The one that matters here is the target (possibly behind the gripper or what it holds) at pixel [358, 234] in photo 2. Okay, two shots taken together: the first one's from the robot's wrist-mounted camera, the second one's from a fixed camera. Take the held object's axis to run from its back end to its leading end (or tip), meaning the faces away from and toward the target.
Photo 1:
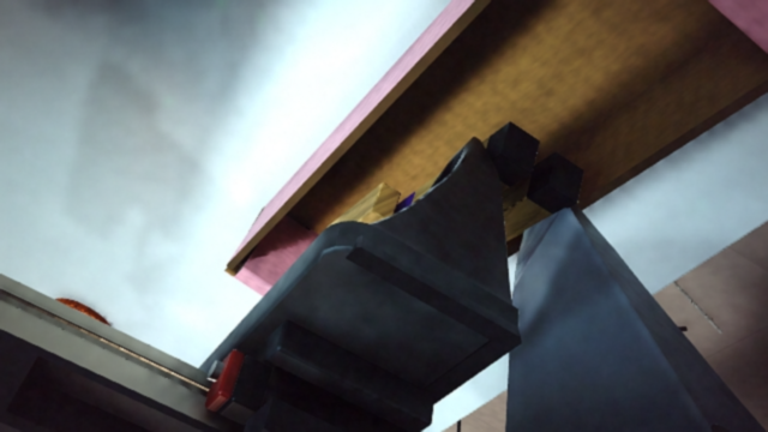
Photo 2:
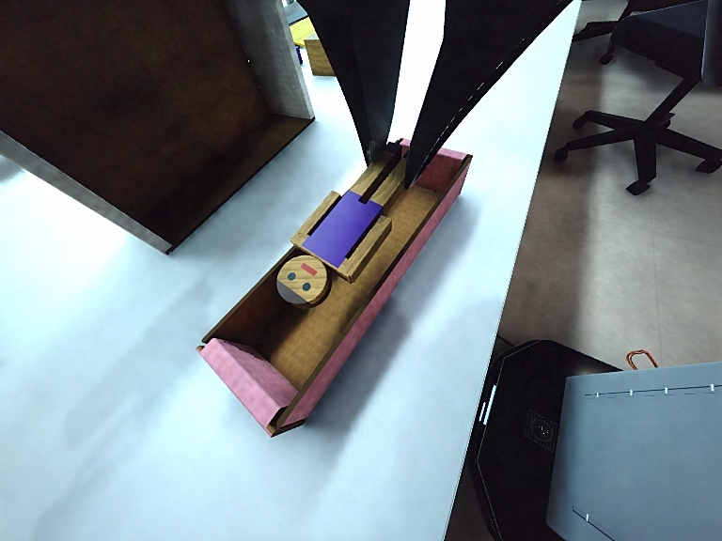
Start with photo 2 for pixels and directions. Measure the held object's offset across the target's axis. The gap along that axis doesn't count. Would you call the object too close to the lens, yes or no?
Yes
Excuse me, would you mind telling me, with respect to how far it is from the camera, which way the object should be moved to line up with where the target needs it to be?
Farther from the camera
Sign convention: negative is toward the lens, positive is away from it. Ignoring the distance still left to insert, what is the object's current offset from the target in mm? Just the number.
-2
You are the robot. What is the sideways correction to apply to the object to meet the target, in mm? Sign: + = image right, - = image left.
+1 mm
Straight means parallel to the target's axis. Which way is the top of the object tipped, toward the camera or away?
toward
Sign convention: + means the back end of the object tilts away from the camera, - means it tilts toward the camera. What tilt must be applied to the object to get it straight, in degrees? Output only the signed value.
+9
